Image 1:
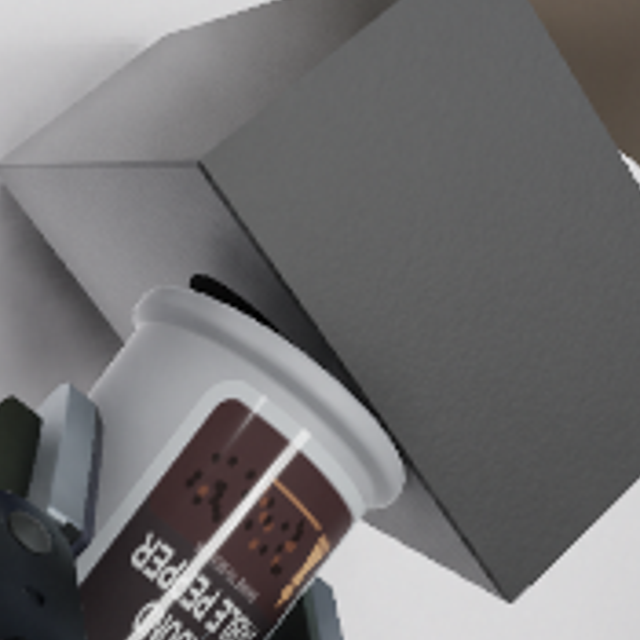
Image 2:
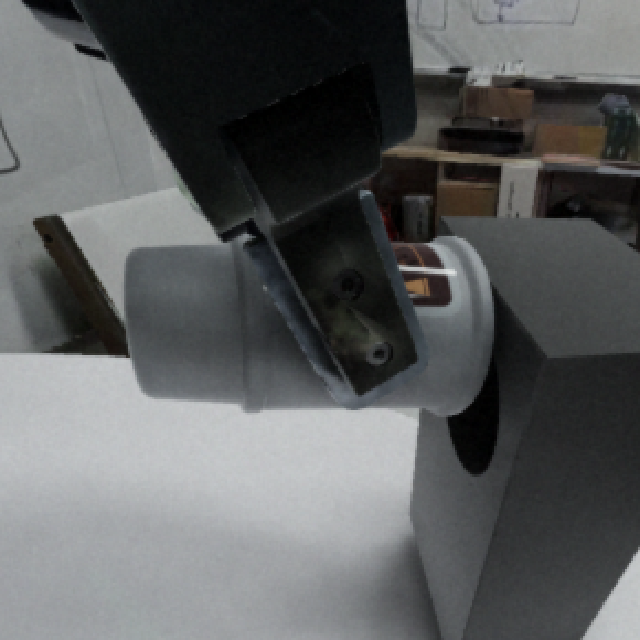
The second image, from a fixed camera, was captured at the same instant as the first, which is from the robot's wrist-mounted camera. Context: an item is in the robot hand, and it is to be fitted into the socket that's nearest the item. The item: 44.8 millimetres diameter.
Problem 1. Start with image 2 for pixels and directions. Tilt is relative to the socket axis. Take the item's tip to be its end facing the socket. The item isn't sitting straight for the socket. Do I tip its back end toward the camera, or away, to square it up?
Away
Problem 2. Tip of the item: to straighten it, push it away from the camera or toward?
Toward
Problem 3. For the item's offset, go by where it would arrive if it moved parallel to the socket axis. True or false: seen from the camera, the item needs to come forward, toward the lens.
False
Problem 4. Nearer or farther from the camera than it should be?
nearer
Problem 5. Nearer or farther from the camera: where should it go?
farther
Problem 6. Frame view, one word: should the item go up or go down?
down
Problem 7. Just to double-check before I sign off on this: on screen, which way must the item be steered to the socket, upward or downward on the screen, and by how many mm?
Downward, 17.0 mm
